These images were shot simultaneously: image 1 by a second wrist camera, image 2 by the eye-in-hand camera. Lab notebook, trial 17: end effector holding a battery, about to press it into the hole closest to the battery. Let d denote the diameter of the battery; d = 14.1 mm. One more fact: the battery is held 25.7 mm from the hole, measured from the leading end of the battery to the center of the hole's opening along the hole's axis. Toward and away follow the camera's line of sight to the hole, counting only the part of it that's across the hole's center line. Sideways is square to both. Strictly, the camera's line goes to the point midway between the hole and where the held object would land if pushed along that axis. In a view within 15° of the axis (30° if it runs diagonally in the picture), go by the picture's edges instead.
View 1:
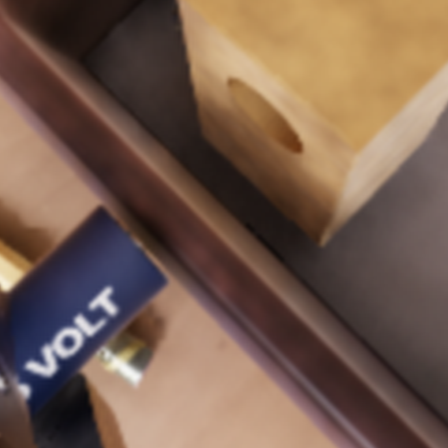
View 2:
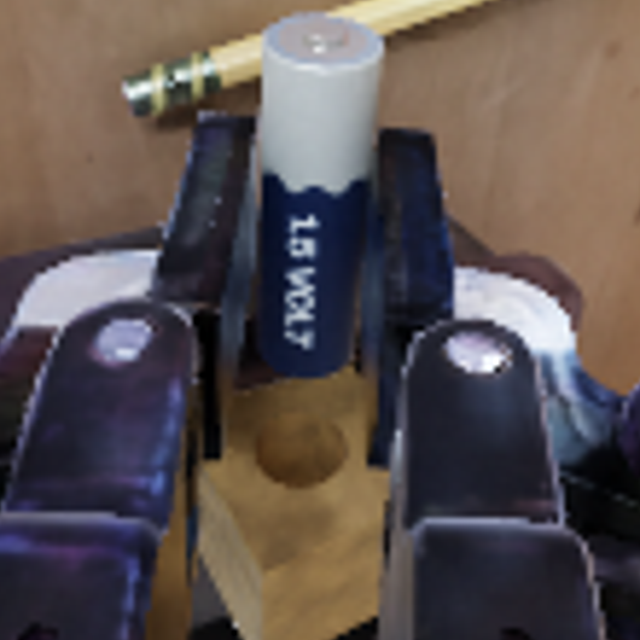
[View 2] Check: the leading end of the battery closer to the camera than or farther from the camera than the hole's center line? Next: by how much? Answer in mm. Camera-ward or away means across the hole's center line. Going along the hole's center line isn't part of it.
closer, 2 mm

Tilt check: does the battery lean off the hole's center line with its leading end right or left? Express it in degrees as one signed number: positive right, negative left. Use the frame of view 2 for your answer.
0

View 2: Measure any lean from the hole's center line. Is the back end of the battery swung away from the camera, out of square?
Yes

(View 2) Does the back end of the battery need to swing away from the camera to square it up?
No
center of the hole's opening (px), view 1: (264, 115)
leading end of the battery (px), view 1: (136, 241)
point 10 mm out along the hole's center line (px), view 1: (215, 163)
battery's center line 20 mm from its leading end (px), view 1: (25, 345)
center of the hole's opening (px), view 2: (301, 448)
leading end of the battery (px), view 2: (307, 345)
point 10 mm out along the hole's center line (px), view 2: (302, 407)
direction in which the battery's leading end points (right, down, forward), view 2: [-0.11, 0.81, 0.57]
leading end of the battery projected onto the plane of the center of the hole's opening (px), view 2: (302, 456)
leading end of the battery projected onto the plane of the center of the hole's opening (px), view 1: (266, 113)

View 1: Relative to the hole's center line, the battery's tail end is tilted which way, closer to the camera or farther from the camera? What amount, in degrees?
farther, 2°
